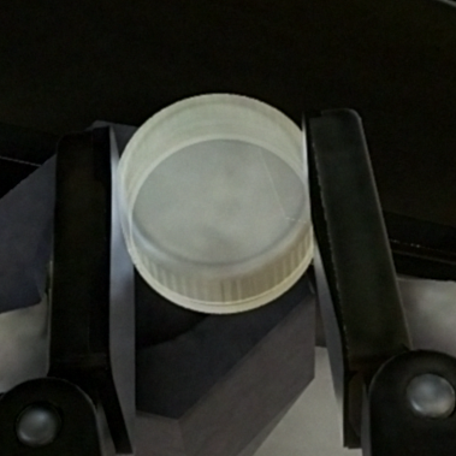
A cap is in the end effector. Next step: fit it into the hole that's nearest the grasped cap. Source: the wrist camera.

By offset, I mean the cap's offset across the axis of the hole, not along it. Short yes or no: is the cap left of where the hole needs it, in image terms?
No
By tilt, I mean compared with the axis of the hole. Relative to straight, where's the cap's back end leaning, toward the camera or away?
It's leaning toward the camera.
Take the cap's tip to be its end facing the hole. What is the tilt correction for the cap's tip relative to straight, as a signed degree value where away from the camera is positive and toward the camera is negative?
-9°
